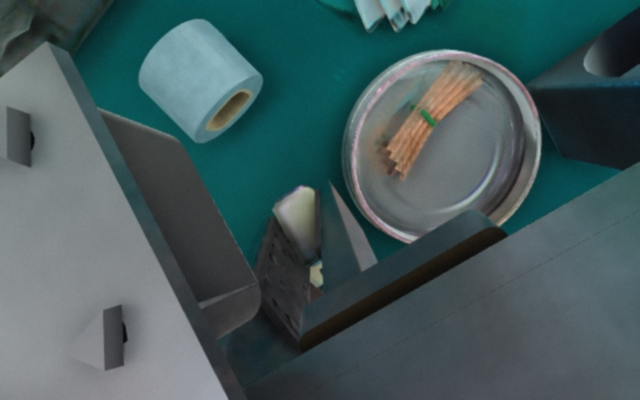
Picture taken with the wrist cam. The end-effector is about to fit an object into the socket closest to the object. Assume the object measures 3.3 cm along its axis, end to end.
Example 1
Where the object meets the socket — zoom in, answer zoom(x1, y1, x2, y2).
zoom(150, 50, 400, 300)
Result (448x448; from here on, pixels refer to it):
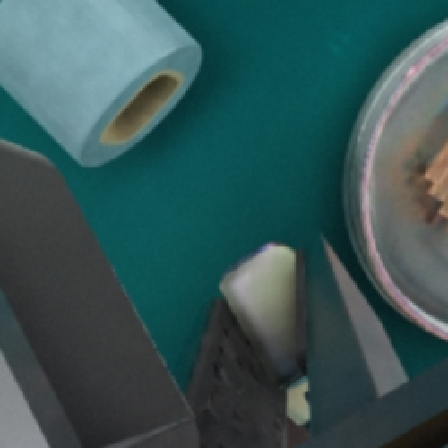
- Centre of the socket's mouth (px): (143, 108)
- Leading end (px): (253, 260)
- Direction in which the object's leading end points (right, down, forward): [-0.50, -0.84, 0.22]
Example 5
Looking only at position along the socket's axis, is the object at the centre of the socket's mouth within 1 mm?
No
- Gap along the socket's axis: 36.1 mm
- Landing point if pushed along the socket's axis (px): (124, 131)
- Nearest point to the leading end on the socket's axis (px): (274, 239)
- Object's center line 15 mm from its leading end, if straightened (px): (306, 313)
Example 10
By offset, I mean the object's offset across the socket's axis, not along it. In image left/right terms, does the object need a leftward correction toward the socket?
No
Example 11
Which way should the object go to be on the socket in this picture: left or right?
right
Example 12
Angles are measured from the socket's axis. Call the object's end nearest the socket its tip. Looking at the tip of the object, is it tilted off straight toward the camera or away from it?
Away
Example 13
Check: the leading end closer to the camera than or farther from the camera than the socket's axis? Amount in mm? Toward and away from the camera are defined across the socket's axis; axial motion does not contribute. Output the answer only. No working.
Farther, 1.8 mm
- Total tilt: 20°
